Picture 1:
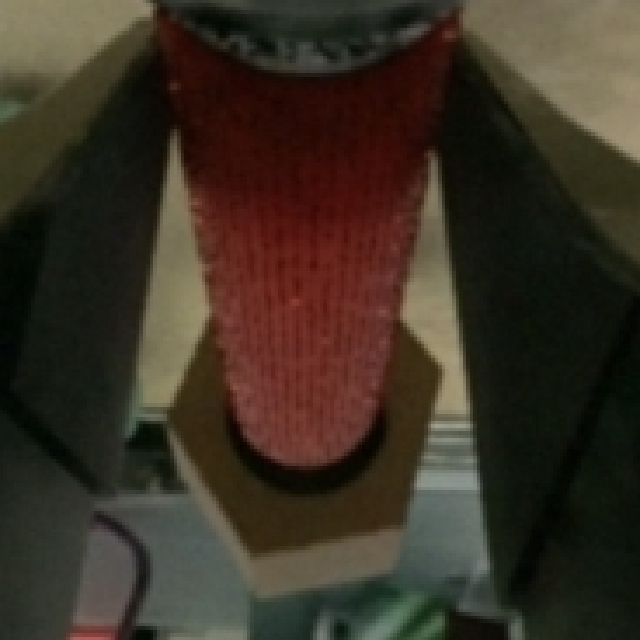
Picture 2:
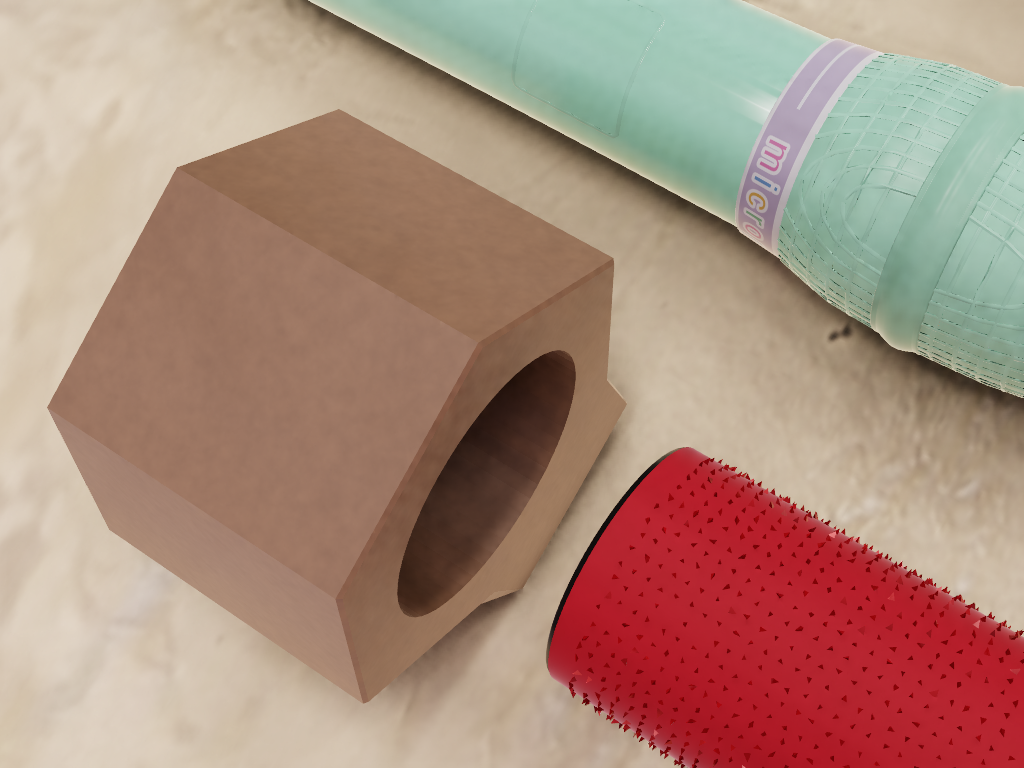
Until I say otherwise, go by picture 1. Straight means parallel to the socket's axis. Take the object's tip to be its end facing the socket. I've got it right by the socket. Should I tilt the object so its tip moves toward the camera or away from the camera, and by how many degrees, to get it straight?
Tip toward the camera, 3°

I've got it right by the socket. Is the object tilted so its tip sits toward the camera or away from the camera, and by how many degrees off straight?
Tip away from the camera, 3°

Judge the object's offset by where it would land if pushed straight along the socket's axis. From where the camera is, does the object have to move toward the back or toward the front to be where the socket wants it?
back

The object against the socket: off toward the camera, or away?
toward the camera

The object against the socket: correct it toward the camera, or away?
away
